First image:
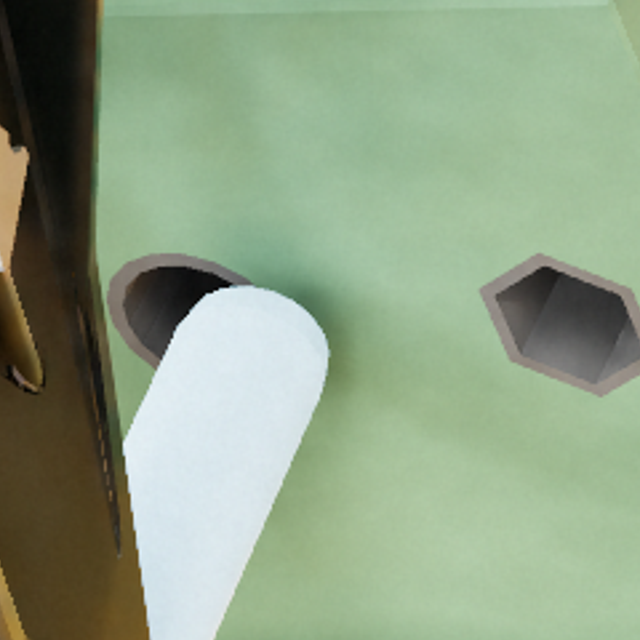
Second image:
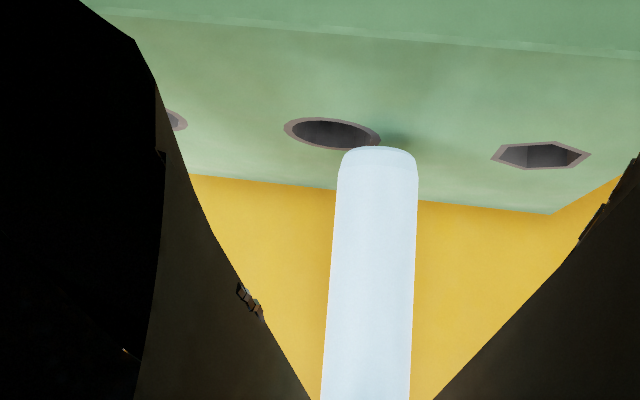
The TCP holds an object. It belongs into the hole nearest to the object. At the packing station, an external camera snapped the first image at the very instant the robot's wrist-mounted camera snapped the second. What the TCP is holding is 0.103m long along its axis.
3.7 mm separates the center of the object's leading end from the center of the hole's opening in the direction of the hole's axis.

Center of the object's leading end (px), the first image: (263, 330)
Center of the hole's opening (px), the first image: (200, 324)
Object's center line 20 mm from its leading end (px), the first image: (187, 497)
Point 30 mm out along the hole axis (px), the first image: (68, 571)
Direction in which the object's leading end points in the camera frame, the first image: [0.30, -0.68, 0.67]
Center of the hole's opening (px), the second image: (331, 135)
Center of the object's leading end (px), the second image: (379, 155)
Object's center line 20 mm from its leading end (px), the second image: (372, 273)
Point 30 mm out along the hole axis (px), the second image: (308, 305)
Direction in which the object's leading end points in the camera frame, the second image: [0.08, -0.97, 0.21]
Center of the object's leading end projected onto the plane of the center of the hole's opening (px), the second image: (381, 135)
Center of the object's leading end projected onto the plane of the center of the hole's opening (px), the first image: (278, 301)
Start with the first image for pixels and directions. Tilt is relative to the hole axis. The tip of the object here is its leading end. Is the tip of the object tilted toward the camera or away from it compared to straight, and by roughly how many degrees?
Away from the camera, 1.7°
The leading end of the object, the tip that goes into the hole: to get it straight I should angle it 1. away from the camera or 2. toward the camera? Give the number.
2
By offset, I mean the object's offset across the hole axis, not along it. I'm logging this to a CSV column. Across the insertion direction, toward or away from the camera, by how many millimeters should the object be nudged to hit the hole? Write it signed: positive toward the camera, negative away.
-8
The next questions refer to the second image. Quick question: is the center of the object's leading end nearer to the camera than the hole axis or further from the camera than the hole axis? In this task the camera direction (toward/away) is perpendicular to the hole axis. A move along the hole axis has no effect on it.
Nearer
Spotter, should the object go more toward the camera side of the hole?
No
